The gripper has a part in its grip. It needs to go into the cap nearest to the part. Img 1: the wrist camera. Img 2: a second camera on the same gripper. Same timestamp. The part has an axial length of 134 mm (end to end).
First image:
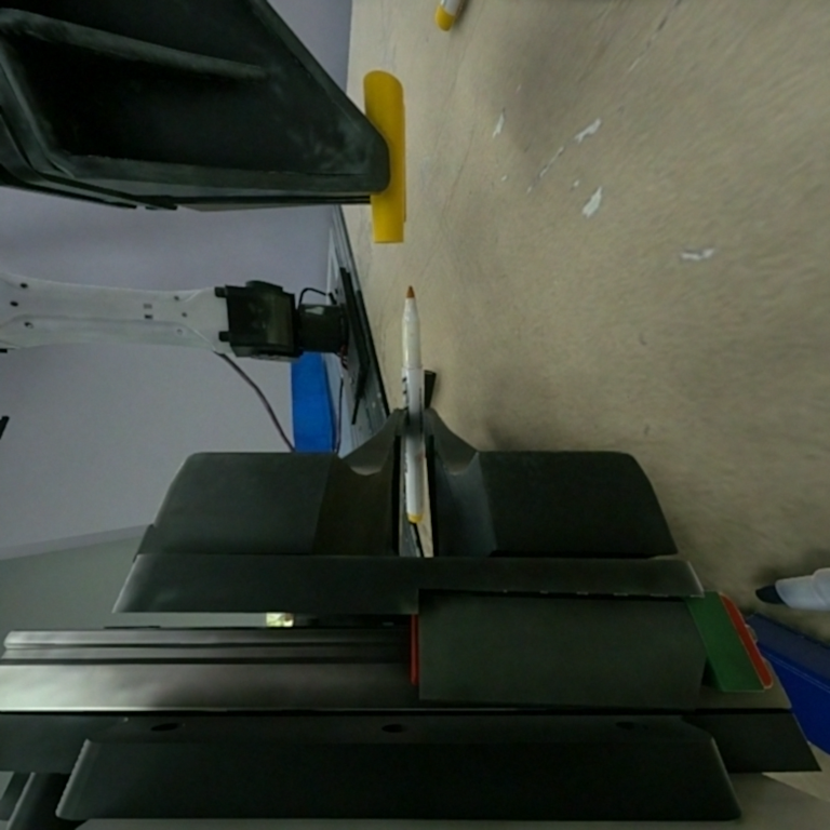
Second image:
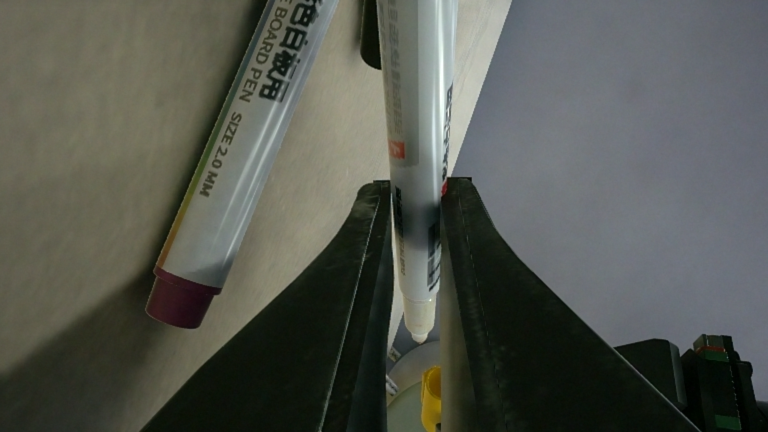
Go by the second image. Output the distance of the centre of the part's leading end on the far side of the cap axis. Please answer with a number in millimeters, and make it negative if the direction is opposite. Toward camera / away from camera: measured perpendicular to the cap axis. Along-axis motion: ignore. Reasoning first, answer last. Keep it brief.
The second image: leading end at (419, 341), cap at (443, 382)
The first image: leading end at (410, 285), cap at (389, 242)
Let g be the gap along the axis, d the offset away from the second image's camera, and s the offset to the right in the second image
s ≈ -8.0 mm
In the second image it looks 9.9 mm out along the axis: 0.31 g + 0.95 d + 0.07 s = 9.9
In the first image it looks 15.0 mm out along the axis: 1.0 g + 0.04 d = 15.0
Solving: g = 14.8 mm, d = 6.2 mm
So: +6.2
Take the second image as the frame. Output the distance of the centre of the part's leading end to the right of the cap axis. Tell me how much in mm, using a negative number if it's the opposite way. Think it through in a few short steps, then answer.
Leading end at (419, 341), cap at (443, 382)
Gap along the axis ≈ 14.8 mm
Pushed straight in, it lands at (419, 359)
Its miss has a component of 26.3 px left
Scale that way ≈ 3.29 px/mm
Offset = 26.3 / 3.29 = 8.0 mm
So: -8.0
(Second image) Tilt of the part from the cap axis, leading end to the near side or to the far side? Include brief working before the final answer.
Leading end at (419, 341)
50 mm back along its center line: (418, 245)
If it were straight, that would be at (421, 253)
The difference has a component of 7.7 px to the far side
At about 4.0 px/mm, that's 7.7 / 4.0 = 1.9 mm
Its rear end leans asin(1.9 / 50) = 2° that way, so its leading end points to the near side
So: near side
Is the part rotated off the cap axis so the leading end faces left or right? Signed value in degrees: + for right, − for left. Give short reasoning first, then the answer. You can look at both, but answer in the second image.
Leading end at (419, 341)
50 mm back along its center line: (418, 245)
If it were straight, that would be at (421, 253)
The difference has a component of 3.9 px left
At about 4.66 px/mm, that's 3.9 / 4.66 = 0.8 mm
Its rear end leans asin(0.8 / 50) = 1° that way, so its leading end points right
So: +1
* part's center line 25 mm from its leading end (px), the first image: (412, 346)
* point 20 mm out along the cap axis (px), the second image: (447, 359)
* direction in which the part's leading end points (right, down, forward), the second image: [0.05, 0.60, 0.80]
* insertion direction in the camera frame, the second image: [0.04, 0.56, 0.82]
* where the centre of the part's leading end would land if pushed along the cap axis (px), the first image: (409, 243)
